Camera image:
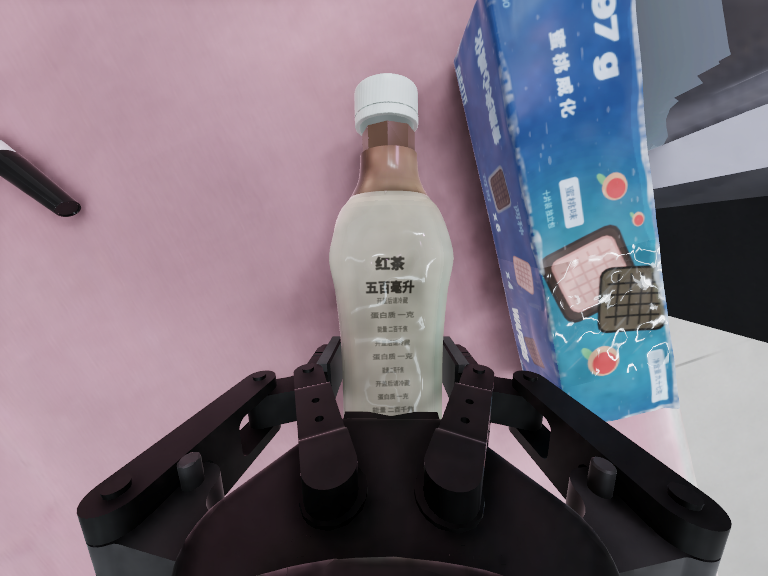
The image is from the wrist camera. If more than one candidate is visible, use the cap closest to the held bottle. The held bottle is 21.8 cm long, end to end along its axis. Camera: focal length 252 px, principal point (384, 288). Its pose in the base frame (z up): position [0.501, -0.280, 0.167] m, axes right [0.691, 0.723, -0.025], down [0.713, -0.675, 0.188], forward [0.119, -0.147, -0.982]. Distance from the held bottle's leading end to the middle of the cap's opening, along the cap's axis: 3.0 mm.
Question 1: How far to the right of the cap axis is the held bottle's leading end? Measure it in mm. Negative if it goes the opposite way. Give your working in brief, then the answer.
Leading end at (388, 133), cap at (386, 128)
Gap along the axis ≈ 3.0 mm
Pushed straight in, it lands at (388, 126)
Its miss has a component of 1.8 px to the right
Scale that way ≈ 2.03 px/mm
Offset = 1.8 / 2.03 = 0.9 mm
Final answer: 0.9

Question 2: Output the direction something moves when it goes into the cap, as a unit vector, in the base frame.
[-0.74, 0.68, -0.01]

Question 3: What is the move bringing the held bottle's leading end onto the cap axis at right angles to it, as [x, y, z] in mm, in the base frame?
[-0.6, -0.7, -2.1]

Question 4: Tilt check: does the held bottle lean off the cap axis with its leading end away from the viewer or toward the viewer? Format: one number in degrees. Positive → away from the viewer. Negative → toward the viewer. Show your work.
If it were straight, the held bottle would be seen about 68° from end-on
It's seen about 67° from end-on
Its back end leans 68 - 67 = 1° toward the viewer, so its leading end points away from the viewer
Final answer: 1

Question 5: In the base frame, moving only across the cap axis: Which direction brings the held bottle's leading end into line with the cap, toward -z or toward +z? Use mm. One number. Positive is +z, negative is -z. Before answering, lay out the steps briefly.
Move to the right ≈ -0.9 mm, along [0.68, 0.74, 0.00]
Move away from the viewer ≈ 2.1 mm, along [0.01, -0.01, -1.00]
z: -0.9 × 0.0 + 2.1 × -1.0 = -2.1 mm
Final answer: -2.1

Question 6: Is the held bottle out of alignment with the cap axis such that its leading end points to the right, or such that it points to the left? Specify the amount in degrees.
0°

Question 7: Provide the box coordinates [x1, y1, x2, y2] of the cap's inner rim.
[359, 114, 413, 139]

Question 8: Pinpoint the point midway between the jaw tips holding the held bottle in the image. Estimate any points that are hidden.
(391, 353)

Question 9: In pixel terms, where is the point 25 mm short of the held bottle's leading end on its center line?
(388, 186)

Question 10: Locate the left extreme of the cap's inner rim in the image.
(359, 129)

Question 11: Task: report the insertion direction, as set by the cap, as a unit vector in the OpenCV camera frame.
[-0.02, -0.98, -0.17]

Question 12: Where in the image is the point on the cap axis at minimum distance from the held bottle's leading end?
(386, 135)
